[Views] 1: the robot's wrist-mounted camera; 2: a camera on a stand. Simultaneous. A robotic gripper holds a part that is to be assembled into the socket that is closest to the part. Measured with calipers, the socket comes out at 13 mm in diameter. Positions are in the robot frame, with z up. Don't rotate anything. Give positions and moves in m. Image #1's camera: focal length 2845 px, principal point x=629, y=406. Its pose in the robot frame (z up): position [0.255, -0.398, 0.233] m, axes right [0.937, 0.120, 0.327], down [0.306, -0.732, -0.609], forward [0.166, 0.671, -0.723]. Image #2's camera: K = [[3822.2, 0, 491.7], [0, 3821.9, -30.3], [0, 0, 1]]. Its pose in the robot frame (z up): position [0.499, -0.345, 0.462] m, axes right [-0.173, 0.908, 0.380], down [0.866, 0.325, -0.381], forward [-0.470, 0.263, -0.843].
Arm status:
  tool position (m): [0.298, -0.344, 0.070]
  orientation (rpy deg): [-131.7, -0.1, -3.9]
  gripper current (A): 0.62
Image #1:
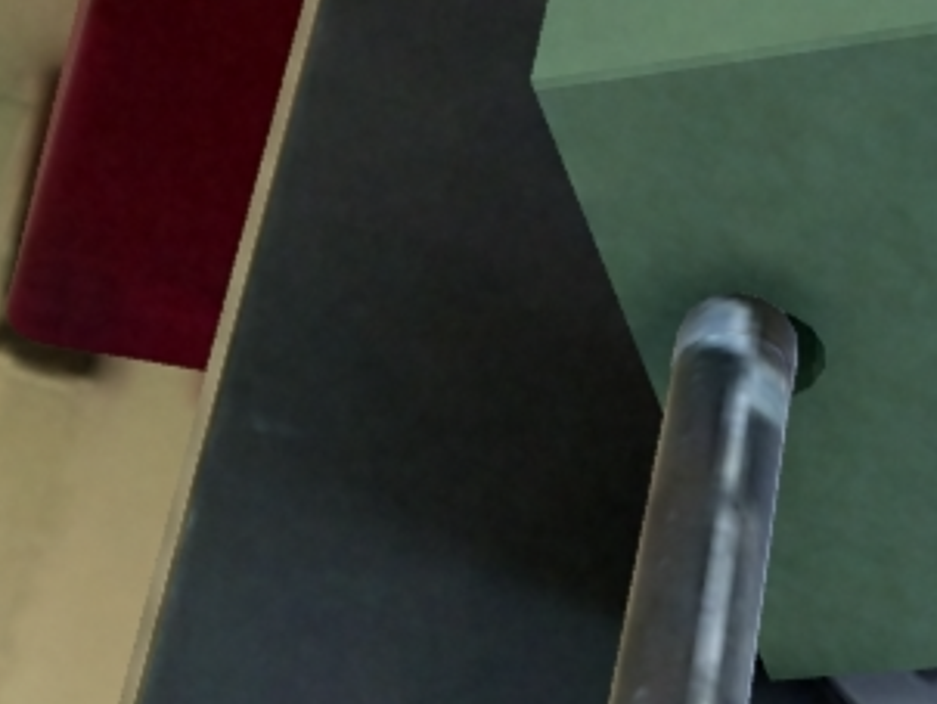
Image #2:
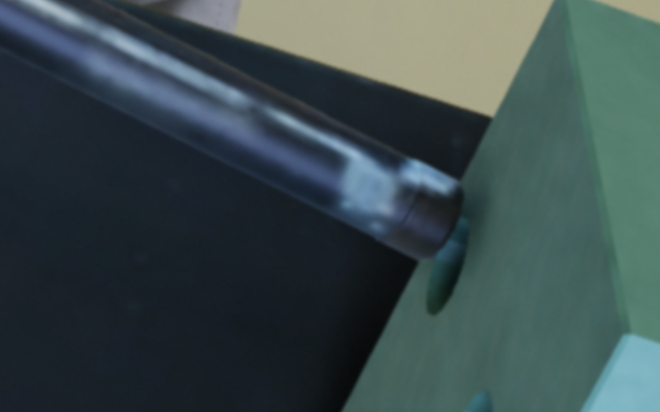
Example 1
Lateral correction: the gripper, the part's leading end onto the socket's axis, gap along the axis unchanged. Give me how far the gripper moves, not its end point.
[0.003, 0.000, -0.005]
